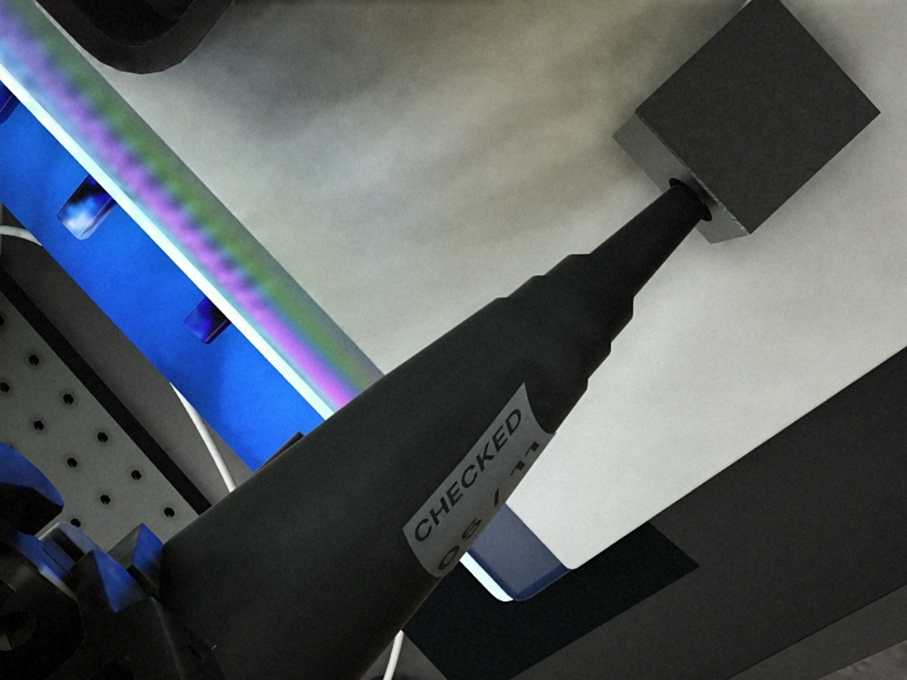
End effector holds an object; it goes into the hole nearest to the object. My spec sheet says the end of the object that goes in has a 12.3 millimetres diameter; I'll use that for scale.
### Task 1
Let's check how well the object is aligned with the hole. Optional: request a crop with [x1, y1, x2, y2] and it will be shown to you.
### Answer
[590, 110, 780, 300]
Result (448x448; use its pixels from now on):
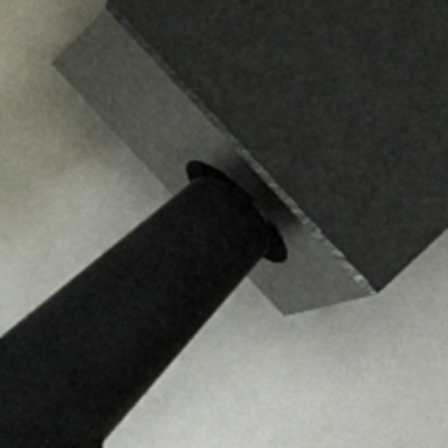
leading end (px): [229, 217]
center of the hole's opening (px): [236, 212]
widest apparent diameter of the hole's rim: 138 px
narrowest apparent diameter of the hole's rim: 41 px
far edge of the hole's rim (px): [221, 225]
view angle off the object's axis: 62 degrees
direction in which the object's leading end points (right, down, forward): [0.72, -0.67, 0.19]
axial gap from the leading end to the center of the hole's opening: 1.4 mm
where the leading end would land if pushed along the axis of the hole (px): [239, 207]
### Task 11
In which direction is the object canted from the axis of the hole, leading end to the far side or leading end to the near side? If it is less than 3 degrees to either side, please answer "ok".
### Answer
far side
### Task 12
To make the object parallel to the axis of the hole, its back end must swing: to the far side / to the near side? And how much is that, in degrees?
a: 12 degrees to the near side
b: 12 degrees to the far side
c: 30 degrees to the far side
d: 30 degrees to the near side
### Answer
b
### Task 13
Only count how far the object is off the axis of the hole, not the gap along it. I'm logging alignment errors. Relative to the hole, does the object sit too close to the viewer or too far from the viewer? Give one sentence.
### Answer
It sits too close to the viewer.
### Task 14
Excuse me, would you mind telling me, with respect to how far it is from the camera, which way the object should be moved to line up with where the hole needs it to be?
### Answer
Farther from the camera
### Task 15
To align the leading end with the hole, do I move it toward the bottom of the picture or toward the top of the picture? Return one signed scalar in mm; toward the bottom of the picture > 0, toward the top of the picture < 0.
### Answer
0.1
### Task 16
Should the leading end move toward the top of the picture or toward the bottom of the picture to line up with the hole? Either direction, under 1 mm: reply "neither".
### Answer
neither
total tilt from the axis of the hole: 12 degrees
